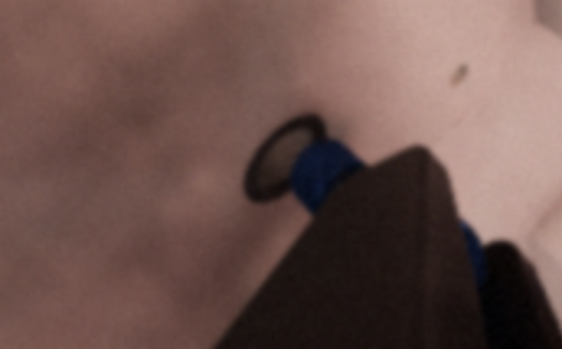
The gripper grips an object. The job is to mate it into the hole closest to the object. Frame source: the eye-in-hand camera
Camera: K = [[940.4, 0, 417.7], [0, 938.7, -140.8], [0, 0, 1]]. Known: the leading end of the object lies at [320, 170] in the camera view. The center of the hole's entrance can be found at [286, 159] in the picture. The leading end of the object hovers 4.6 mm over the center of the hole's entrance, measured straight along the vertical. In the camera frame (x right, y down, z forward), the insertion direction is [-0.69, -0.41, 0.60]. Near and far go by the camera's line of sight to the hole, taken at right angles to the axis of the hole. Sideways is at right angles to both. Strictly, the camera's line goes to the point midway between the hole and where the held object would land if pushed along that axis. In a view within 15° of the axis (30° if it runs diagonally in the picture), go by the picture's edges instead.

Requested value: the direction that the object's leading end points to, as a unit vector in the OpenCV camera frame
[-0.46, -0.10, 0.88]
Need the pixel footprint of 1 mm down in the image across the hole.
8.5
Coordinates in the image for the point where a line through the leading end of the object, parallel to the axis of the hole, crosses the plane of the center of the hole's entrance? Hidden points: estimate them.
[297, 148]
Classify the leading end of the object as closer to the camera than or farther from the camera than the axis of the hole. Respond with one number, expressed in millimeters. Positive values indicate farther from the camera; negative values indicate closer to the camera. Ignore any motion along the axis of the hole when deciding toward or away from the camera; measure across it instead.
0.0
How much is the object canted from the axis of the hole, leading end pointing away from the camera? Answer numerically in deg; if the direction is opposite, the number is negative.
27
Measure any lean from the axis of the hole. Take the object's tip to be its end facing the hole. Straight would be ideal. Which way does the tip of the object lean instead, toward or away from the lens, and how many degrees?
Away from the lens, 27°
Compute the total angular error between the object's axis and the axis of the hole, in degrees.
27
